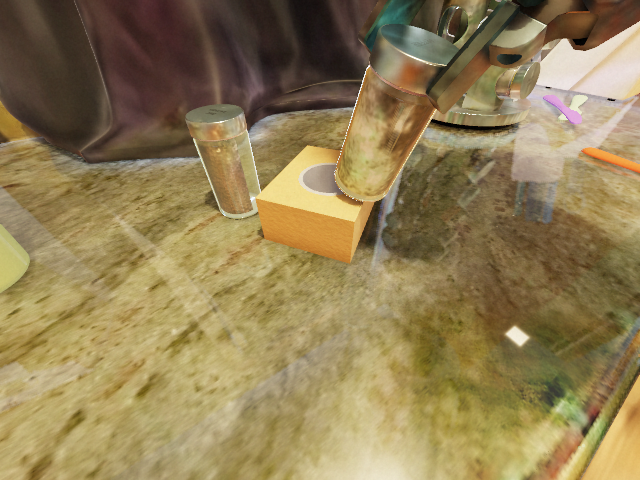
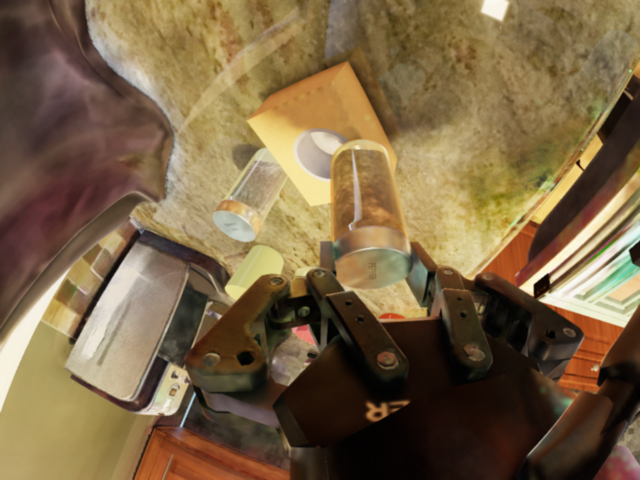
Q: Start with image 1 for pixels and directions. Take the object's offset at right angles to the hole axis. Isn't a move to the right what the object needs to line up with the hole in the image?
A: No
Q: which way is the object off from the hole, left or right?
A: right
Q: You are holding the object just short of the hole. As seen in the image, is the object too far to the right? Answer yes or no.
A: Yes
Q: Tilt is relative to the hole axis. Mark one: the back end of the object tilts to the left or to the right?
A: right
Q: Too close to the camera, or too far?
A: Too close.
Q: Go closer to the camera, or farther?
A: Farther.
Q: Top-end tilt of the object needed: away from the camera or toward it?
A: The top end needs tilting 11.4° away from the camera.
